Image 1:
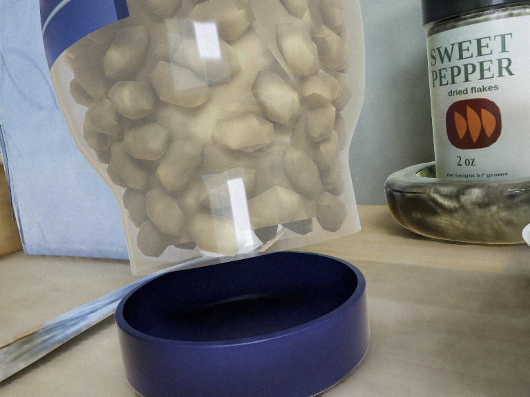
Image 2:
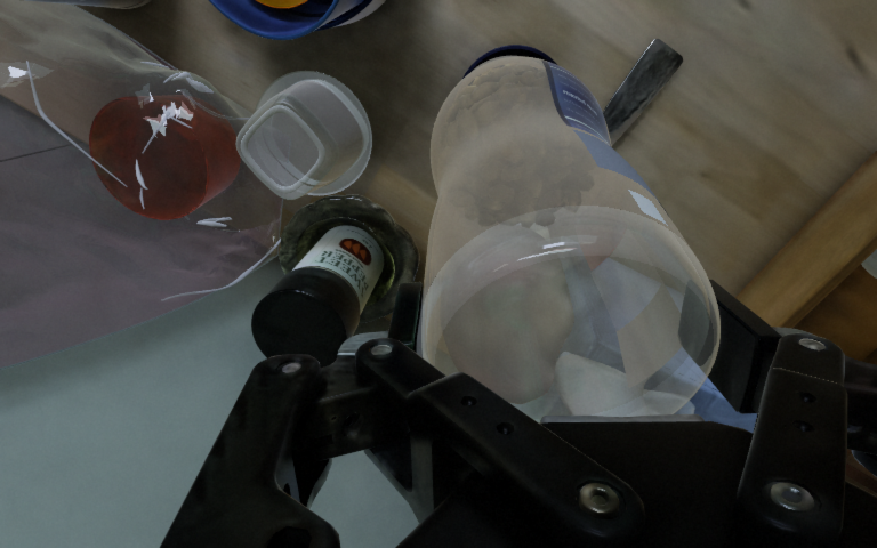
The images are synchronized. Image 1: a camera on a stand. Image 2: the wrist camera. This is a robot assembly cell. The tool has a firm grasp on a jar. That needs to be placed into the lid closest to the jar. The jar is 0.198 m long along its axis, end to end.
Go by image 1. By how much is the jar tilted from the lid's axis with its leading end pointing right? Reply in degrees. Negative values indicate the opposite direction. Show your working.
Leading end at x=248, y=252
50 mm back along its center line: x=213, y=74
If it were straight, that would be at x=223, y=62
The difference has a component of 11.3 px left
At about 3.8 px/mm, that's 11.3 / 3.8 = 3.0 mm
Its back end leans asin(3.0 / 50) = 3° that way, so its leading end points right
So: 3
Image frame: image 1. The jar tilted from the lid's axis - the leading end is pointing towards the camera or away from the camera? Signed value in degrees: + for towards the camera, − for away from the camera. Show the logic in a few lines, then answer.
If it were straight, the jar would be seen about 74° from end-on
It's seen about 88° from end-on
Its back end leans 88 - 74 = 14° away from the camera, so its leading end points towards the camera
So: 14
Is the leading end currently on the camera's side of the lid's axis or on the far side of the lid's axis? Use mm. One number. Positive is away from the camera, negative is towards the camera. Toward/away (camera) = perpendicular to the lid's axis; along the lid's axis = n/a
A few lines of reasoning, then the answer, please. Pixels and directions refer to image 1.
Leading end at x=248, y=252, lid at x=241, y=286
Gap along the axis ≈ 8.9 mm
Pushed straight in, it lands at x=252, y=283
Its miss has a component of 1.6 px away from the camera
Scale that way ≈ 1.26 px/mm
Offset = 1.6 / 1.26 = 1.3 mm
So: 1.3
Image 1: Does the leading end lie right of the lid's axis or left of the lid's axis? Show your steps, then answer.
Leading end at x=248, y=252, lid at x=241, y=286
Gap along the axis ≈ 8.9 mm
Pushed straight in, it lands at x=252, y=283
Its miss has a component of 11.4 px right
Scale that way ≈ 3.7 px/mm
Offset = 11.4 / 3.7 = 3.1 mm
So: right
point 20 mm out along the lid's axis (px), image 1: x=231, y=214
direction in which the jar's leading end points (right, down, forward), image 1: [0.19, 0.98, -0.07]
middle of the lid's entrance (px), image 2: x=512, y=107
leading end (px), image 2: x=506, y=111
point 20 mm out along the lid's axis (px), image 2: x=512, y=111
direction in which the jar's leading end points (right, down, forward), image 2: [0.02, -0.61, 0.79]
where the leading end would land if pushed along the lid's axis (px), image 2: x=506, y=110
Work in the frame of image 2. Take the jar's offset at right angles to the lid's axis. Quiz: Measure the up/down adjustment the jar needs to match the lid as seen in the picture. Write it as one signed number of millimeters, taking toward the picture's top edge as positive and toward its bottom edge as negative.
+1.7 mm
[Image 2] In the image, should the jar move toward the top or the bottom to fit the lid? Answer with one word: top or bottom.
top
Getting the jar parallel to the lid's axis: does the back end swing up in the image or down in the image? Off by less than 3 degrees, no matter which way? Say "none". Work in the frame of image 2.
up
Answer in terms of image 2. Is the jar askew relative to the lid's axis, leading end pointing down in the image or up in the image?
up
